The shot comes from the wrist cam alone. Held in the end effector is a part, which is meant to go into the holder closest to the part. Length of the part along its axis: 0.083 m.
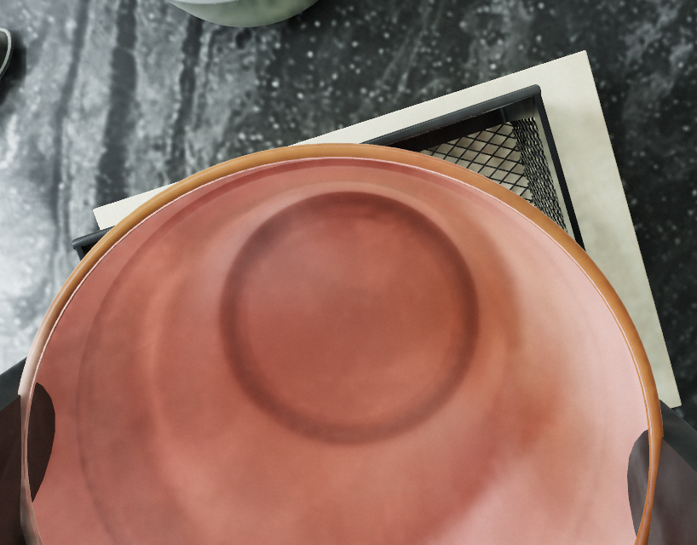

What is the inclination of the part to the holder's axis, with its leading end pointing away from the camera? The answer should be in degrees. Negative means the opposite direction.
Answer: 3

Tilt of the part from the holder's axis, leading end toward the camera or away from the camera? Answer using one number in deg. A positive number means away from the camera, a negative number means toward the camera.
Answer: 3

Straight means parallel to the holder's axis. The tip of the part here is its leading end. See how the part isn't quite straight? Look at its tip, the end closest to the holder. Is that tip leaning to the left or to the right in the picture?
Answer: Left

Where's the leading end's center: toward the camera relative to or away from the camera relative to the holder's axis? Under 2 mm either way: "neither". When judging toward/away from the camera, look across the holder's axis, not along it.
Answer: toward

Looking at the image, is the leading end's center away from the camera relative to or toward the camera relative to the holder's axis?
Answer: toward

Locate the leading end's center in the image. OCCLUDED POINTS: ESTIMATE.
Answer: (349, 319)

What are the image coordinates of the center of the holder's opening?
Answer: (364, 368)

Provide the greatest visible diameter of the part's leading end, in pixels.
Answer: 250

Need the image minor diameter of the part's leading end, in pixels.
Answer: 242

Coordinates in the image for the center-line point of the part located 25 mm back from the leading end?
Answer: (347, 347)

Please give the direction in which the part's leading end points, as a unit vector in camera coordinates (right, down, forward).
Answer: [0.00, -0.15, 0.99]

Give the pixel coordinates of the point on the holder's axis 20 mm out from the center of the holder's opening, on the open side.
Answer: (357, 397)

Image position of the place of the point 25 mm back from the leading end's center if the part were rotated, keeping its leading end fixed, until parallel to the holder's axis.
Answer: (337, 350)

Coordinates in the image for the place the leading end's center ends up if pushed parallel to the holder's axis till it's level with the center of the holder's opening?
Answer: (351, 314)

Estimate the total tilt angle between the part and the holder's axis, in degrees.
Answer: 4
